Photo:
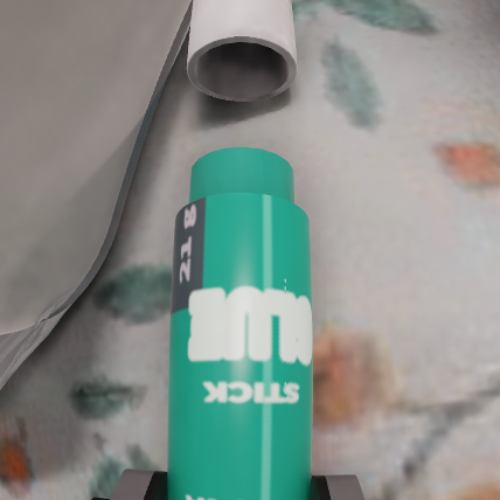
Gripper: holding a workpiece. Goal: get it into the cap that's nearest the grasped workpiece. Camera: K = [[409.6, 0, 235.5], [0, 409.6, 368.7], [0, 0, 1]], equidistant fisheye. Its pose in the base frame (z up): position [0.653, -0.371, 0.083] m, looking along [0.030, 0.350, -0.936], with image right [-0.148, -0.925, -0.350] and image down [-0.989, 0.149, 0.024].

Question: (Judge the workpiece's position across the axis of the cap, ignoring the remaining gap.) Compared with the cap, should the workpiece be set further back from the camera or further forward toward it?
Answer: Further back
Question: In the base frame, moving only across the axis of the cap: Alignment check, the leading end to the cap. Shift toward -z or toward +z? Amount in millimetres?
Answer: -z, 3 mm
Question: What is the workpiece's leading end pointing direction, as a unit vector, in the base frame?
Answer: [0.99, -0.14, -0.09]
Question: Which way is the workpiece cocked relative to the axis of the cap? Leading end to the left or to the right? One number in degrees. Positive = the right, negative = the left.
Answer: 0
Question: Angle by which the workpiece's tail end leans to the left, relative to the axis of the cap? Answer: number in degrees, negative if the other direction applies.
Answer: 0
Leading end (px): (242, 174)
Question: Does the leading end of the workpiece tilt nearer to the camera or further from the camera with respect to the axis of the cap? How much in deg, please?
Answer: Further, 6°
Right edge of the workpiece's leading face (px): (293, 176)
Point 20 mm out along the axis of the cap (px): (241, 145)
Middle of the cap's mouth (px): (242, 72)
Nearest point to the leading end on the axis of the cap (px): (241, 181)
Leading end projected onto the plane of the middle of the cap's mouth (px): (242, 63)
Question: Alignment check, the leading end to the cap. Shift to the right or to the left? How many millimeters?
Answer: 0 mm
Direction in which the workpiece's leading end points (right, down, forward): [0.01, -1.00, 0.07]
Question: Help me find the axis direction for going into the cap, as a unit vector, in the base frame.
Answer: [0.99, -0.17, 0.00]
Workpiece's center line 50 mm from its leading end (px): (239, 449)
